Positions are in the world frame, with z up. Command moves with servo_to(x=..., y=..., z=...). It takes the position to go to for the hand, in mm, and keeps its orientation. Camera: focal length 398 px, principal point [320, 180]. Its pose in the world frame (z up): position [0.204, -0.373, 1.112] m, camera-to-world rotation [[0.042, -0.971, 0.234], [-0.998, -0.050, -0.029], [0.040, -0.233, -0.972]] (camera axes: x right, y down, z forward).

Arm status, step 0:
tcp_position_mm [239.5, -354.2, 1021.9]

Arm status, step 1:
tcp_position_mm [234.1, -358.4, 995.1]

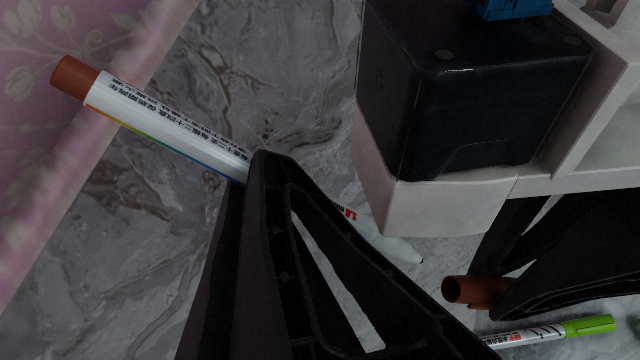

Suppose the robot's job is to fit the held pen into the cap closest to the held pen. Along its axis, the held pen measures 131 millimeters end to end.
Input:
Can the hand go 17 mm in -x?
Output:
servo_to(x=217.1, y=-358.4, z=995.1)

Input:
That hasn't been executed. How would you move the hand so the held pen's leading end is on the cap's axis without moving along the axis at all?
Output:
servo_to(x=224.2, y=-357.6, z=993.5)

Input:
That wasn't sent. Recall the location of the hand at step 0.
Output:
[239.5, -354.2, 1021.9]
